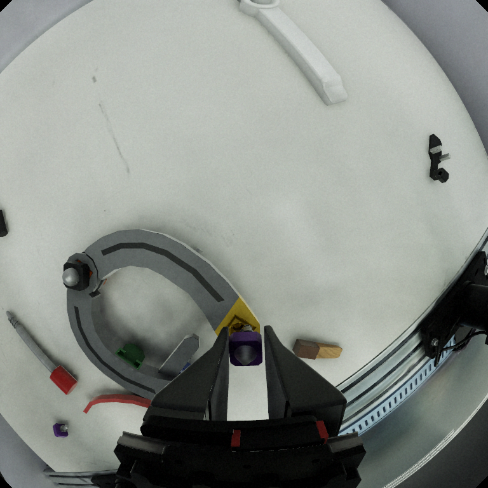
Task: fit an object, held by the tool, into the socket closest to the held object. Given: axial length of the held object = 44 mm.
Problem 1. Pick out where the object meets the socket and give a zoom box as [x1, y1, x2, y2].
[190, 270, 290, 370]
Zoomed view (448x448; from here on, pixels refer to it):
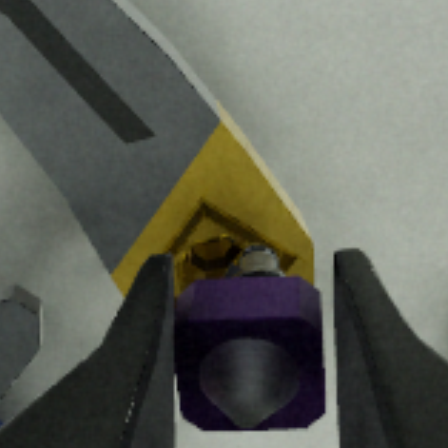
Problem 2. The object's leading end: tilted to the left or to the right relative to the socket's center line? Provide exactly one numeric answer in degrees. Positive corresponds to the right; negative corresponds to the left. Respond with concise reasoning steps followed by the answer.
Leading end at [258, 254]
30 mm back along its center line: [250, 360]
If it were straight, that would be at [280, 332]
The difference has a component of 35.1 px to the left
At about 6.99 px/mm, that's 35.1 / 6.99 = 5.0 mm
Its tail end leans asin(5.0 / 30) = 10° that way, so its leading end points to the right
So: 10
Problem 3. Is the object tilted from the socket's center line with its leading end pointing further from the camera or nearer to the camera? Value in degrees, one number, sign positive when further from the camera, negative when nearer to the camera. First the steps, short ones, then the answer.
Leading end at [258, 254]
30 mm back along its center line: [250, 360]
If it were straight, that would be at [280, 332]
The difference has a component of 22.9 px further from the camera
At about 5.97 px/mm, that's 22.9 / 5.97 = 3.8 mm
Its tail end leans asin(3.8 / 30) = 7° that way, so its leading end points nearer to the camera
So: -7
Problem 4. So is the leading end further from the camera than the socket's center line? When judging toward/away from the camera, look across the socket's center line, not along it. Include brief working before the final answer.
Leading end at [258, 254], socket at [216, 272]
Gap along the axis ≈ 3.2 mm
Pushed straight in, it lands at [256, 247]
Its miss has a component of 15.9 px nearer to the camera
Scale that way ≈ 5.22 px/mm
Offset = 15.9 / 5.22 = 3.0 mm
So: No
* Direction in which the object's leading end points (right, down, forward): [0.05, -0.19, 0.98]
